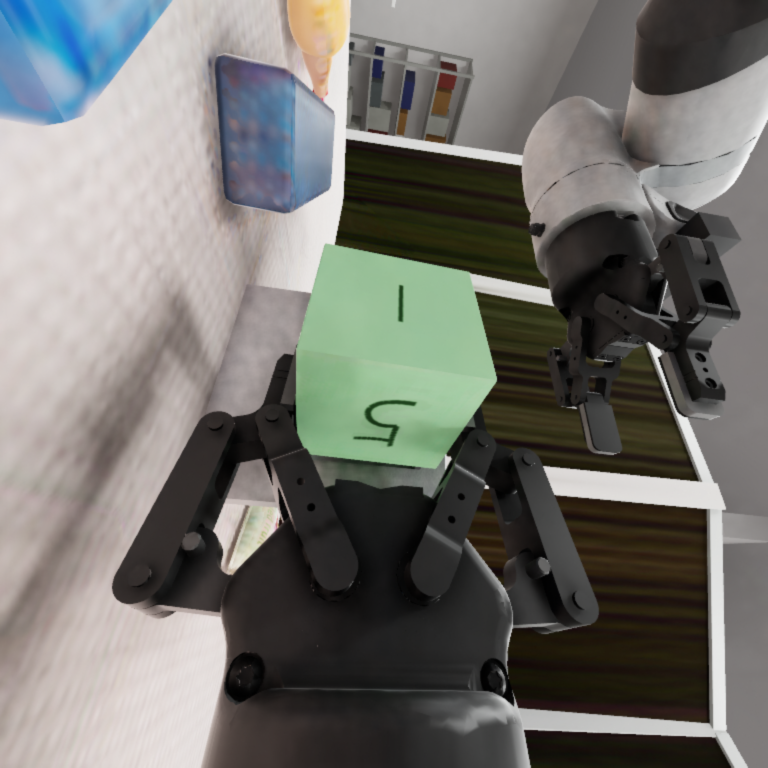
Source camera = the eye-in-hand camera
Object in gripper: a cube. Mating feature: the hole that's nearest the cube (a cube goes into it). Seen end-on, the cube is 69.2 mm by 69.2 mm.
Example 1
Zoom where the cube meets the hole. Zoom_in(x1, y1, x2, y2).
zoom_in(130, 260, 440, 570)
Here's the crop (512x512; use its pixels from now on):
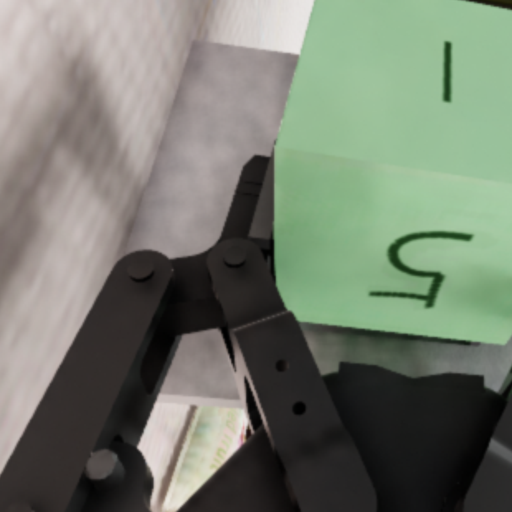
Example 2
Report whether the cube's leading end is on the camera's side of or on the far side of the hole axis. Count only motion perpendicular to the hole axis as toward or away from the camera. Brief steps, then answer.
Leading end at (397, 238), hole at (383, 237)
Gap along the axis ≈ 10.7 mm
Pushed straight in, it lands at (394, 250)
Its miss has a component of 10.6 px towards the camera
Scale that way ≈ 2.63 px/mm
Offset = 10.6 / 2.63 = 4.0 mm
=> camera's side
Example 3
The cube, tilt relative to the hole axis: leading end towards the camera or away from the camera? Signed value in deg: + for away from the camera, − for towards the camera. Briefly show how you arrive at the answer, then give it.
If it were straight, the cube would be seen about 24° from end-on
It's seen about 38° from end-on
Its back end leans 38 - 24 = 14° away from the camera, so its leading end points towards the camera
=> -14
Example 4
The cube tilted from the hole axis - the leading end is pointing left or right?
left
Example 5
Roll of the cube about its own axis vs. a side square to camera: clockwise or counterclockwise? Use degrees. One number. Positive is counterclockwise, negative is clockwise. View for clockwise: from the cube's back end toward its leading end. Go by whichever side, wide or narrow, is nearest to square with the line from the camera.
10
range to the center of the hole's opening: 20.0 cm
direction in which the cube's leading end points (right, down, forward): [-0.20, 0.63, 0.75]
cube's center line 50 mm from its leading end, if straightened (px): (417, 161)
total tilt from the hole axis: 14 degrees
